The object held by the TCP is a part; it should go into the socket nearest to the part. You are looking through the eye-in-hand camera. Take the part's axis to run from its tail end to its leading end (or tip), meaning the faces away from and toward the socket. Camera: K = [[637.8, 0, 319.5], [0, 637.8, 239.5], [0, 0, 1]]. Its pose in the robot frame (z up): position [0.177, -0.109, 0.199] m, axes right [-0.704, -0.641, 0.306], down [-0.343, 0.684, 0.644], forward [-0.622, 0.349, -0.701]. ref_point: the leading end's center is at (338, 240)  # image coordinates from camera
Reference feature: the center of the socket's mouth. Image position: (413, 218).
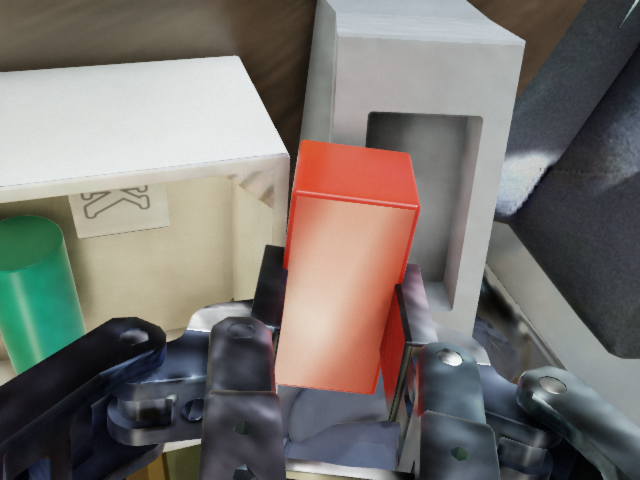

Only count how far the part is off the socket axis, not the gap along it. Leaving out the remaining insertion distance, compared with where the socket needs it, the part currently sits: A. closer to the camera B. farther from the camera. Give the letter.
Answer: B

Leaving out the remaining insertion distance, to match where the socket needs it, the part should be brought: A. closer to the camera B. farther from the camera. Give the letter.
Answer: A

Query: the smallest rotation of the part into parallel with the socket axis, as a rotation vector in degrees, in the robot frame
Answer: [4, 3, -2]

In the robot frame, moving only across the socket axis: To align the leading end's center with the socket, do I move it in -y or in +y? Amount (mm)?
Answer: -y, 17.8 mm

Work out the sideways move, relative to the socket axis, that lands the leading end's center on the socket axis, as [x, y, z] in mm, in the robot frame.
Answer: [-11.6, -17.8, 5.3]

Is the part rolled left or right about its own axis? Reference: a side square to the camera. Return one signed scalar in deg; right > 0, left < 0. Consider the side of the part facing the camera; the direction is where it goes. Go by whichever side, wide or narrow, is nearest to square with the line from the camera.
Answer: 9

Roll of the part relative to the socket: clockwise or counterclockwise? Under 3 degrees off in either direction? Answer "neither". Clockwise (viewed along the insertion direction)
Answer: clockwise

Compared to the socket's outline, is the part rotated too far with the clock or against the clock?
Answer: with

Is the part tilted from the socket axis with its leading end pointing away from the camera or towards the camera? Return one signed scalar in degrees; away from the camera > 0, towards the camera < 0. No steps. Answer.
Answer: -6
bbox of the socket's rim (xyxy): [352, 110, 484, 312]
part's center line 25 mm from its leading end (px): (339, 293)
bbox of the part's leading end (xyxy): [277, 136, 410, 327]
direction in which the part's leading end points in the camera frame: [0.02, -0.53, 0.85]
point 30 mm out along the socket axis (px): (427, 269)
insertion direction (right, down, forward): [0.02, -0.44, 0.90]
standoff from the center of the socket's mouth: 3.2 mm
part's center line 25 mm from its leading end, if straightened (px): (339, 284)
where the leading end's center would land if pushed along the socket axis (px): (338, 235)
